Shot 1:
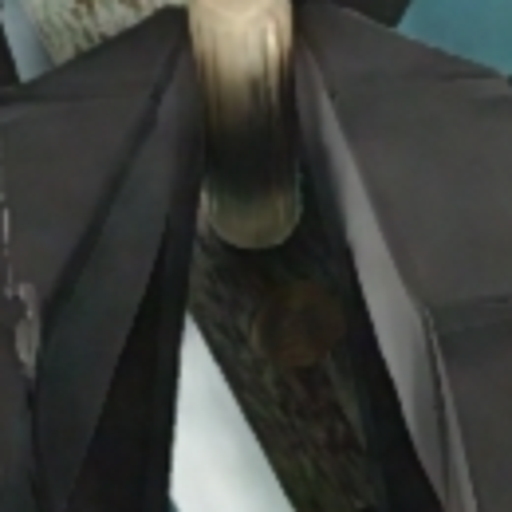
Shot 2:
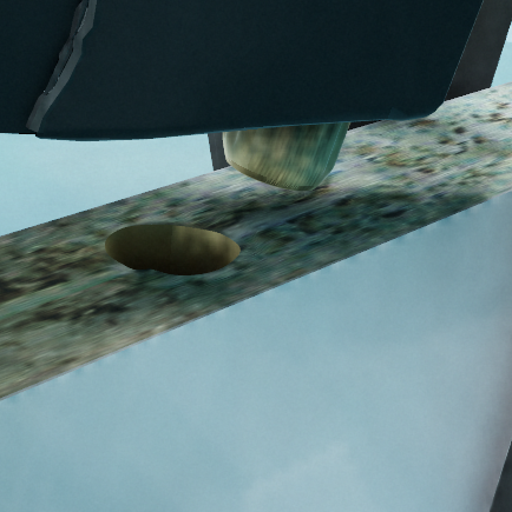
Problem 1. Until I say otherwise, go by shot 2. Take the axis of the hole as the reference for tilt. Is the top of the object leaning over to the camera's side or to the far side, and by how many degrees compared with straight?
To the far side, 7 degrees.
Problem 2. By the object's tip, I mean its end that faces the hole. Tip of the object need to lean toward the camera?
No
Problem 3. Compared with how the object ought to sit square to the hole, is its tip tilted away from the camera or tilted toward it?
Toward it
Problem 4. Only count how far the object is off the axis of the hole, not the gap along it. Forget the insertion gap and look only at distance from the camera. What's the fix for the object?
Move it toward the camera.
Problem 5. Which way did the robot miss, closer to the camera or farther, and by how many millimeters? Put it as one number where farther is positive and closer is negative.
+6.3 mm
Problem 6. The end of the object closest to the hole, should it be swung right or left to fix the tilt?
It should be swung right.
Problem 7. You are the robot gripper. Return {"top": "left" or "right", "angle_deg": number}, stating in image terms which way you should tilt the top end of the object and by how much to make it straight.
{"top": "left", "angle_deg": 13}
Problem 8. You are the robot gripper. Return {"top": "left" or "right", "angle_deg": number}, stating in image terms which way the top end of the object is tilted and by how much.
{"top": "right", "angle_deg": 13}
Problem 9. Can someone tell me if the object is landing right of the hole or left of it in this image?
It's landing right of it.
